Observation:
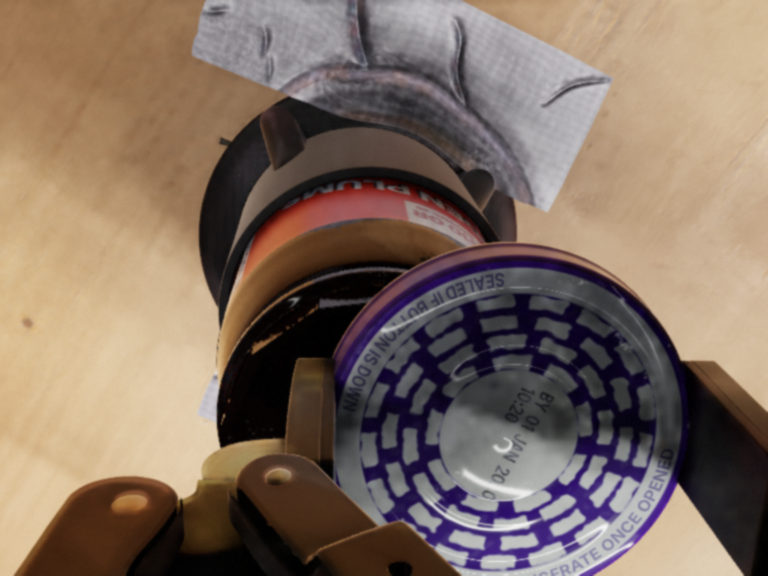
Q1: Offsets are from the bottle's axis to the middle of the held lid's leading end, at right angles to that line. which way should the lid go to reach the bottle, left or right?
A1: left
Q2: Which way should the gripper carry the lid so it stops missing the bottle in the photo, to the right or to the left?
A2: It should carry it to the left.
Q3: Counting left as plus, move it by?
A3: 24 mm
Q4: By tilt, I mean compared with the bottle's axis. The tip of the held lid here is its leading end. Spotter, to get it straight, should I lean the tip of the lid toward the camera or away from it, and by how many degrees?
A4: Toward the camera, 5°
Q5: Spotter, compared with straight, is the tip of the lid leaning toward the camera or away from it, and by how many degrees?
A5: Away from the camera, 5°
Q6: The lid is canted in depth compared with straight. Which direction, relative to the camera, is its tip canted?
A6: Away from the camera
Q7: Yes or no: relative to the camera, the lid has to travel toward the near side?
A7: No
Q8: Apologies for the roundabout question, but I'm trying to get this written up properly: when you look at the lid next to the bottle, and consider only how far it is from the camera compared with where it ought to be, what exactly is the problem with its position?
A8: It's too close to the camera
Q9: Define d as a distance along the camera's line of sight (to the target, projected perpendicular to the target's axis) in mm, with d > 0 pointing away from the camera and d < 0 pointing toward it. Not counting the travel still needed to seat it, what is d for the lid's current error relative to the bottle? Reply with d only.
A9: -4
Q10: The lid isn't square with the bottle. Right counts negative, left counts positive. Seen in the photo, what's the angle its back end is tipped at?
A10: -2°
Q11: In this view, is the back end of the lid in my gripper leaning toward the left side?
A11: No
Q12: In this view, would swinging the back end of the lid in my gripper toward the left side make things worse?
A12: No
